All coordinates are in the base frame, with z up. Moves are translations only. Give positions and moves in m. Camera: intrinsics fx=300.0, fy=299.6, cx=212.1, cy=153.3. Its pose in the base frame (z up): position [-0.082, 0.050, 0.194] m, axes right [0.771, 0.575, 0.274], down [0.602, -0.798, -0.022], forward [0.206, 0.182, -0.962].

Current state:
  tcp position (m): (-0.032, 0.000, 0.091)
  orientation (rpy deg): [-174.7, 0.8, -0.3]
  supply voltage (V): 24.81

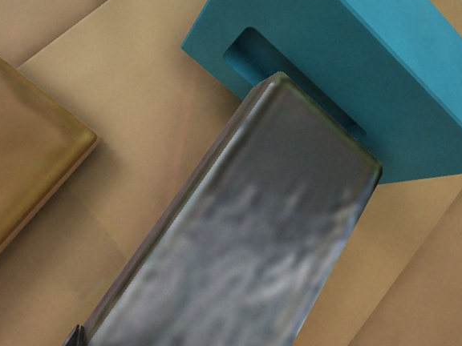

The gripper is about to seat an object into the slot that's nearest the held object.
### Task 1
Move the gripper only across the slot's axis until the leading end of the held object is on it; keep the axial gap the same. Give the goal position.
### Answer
(-0.047, -0.001, 0.087)
